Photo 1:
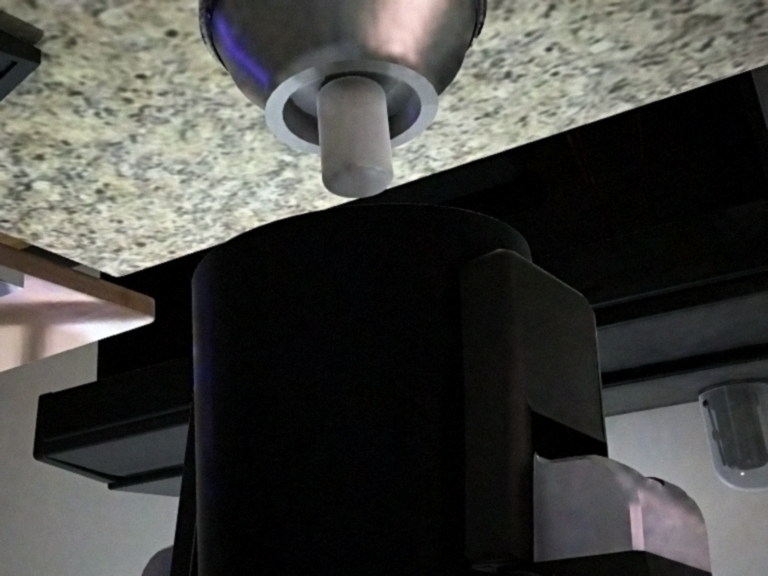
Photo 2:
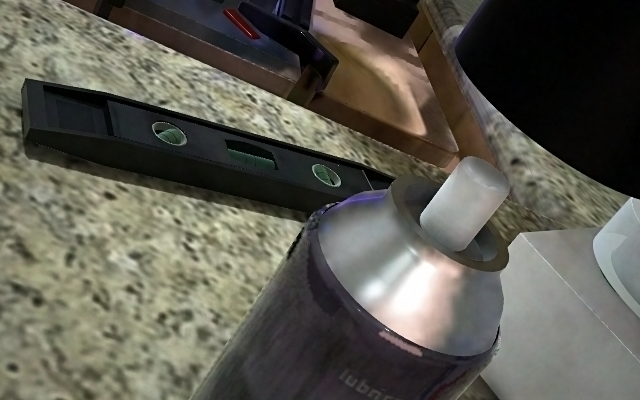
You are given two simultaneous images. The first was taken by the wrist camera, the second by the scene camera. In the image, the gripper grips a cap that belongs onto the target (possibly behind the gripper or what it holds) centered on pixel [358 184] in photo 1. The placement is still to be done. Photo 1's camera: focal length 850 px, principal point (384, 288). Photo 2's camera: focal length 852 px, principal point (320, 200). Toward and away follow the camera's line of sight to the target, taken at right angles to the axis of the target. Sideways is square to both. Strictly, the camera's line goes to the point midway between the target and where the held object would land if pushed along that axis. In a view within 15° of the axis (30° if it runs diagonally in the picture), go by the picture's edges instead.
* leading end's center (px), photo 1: (362, 278)
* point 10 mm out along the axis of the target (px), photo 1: (363, 239)
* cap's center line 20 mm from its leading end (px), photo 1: (375, 406)
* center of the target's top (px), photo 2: (488, 172)
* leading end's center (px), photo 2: (563, 114)
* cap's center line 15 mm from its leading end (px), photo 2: (613, 51)
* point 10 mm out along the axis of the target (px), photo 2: (517, 135)
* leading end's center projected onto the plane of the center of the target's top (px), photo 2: (507, 184)
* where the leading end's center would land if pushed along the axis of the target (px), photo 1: (353, 171)
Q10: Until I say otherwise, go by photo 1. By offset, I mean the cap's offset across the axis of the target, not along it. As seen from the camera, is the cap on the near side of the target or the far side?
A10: near
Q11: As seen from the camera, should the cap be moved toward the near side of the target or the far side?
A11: far
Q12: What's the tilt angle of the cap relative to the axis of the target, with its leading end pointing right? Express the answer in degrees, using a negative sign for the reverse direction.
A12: 0
